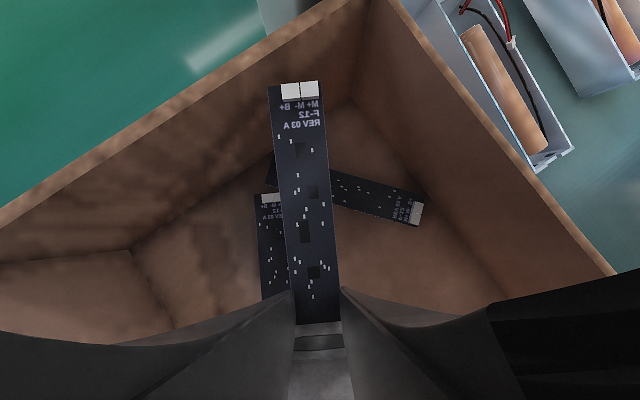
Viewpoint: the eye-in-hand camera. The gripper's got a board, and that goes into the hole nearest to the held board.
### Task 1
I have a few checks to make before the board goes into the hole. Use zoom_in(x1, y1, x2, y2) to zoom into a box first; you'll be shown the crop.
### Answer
zoom_in(170, 130, 440, 400)
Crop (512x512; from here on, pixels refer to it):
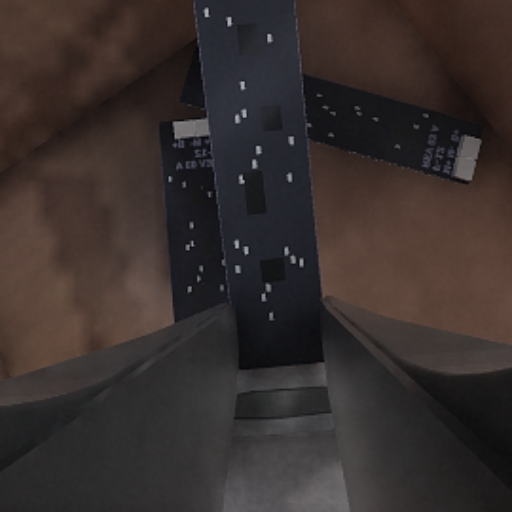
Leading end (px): (283, 365)
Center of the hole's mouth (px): (287, 402)
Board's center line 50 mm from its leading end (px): (259, 138)
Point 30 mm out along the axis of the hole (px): (276, 265)
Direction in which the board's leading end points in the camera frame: [0.10, 0.99, 0.13]
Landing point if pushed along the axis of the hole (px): (283, 371)

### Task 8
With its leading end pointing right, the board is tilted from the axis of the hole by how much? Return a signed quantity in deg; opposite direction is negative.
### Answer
1.1

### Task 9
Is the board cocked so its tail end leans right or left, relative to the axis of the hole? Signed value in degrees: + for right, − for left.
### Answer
-1.1

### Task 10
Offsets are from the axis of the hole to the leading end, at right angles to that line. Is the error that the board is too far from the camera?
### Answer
Yes

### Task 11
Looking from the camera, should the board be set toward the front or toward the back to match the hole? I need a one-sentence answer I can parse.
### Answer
It should be set toward the front.

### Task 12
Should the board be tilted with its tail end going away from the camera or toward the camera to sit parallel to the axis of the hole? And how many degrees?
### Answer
Toward, 4.7 degrees

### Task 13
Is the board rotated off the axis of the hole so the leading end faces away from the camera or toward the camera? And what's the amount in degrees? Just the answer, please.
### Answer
Toward, 4.7 degrees
